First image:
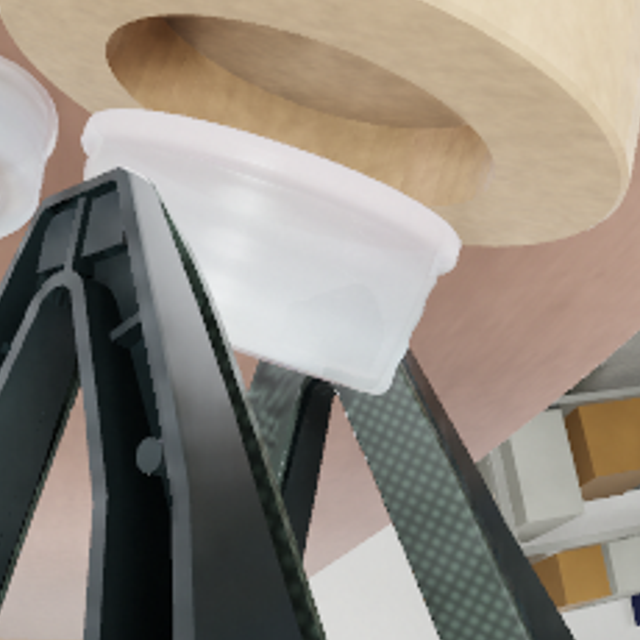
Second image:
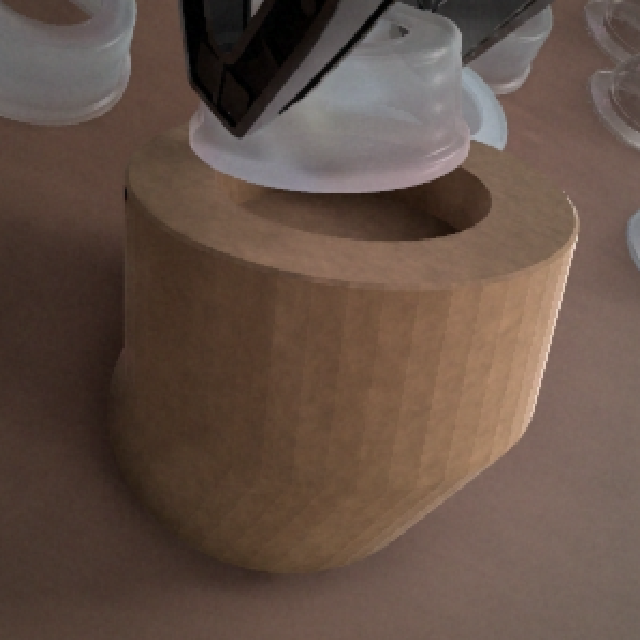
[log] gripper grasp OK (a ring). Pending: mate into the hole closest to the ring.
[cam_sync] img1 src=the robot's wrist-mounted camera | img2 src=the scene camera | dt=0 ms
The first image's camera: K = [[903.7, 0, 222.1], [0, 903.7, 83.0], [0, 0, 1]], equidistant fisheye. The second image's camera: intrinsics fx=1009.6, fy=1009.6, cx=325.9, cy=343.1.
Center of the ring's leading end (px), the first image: (272, 189)
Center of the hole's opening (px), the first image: (295, 124)
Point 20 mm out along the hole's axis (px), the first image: (234, 293)
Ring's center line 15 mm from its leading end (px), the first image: (228, 314)
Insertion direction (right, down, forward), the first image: [0.34, -0.87, 0.35]
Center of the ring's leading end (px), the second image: (329, 139)
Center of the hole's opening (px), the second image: (353, 181)
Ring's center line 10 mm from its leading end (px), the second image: (331, 77)
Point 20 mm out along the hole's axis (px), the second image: (368, 59)
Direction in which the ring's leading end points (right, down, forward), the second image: [-0.03, 0.85, 0.52]
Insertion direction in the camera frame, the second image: [-0.10, 0.86, 0.51]
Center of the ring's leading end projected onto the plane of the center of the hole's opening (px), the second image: (325, 178)
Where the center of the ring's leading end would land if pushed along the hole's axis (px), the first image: (290, 137)
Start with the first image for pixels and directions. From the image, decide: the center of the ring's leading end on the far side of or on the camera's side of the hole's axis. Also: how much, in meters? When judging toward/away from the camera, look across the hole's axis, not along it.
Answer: Far side, 0.0046 m
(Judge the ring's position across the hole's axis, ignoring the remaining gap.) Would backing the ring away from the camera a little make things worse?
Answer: Yes
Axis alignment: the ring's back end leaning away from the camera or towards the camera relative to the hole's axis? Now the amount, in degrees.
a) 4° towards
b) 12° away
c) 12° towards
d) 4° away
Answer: d
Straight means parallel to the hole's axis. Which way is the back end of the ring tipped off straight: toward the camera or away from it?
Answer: The back end is tipped away from the camera.
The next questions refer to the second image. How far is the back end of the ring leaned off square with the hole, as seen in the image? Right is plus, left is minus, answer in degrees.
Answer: -4°
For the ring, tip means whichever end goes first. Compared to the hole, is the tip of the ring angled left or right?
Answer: Right.
